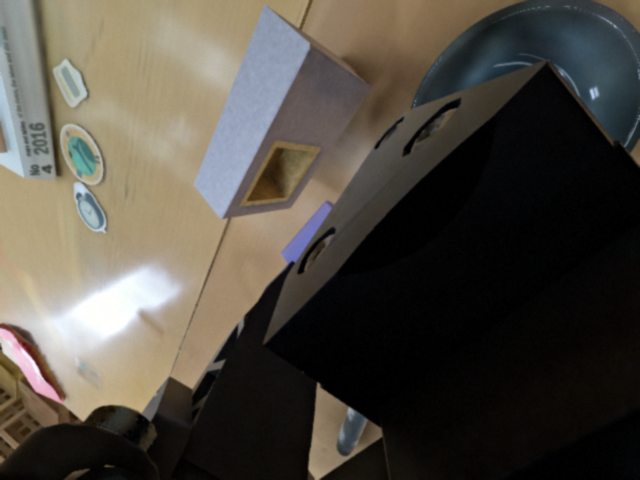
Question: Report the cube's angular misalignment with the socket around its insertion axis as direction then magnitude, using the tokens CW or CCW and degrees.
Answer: CW 13

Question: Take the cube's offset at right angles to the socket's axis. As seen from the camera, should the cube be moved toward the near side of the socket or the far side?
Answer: far

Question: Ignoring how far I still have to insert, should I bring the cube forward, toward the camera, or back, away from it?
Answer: I should bring it back.

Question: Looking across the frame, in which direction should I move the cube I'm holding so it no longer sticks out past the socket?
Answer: To the right.

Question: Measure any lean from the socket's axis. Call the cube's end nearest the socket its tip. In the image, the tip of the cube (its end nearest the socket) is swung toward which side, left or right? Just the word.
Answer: right

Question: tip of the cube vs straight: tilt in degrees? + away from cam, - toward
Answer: +11°

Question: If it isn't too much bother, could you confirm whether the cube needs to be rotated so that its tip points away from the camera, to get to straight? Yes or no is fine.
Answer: No

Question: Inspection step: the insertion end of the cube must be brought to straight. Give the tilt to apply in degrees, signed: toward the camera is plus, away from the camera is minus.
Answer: 11°
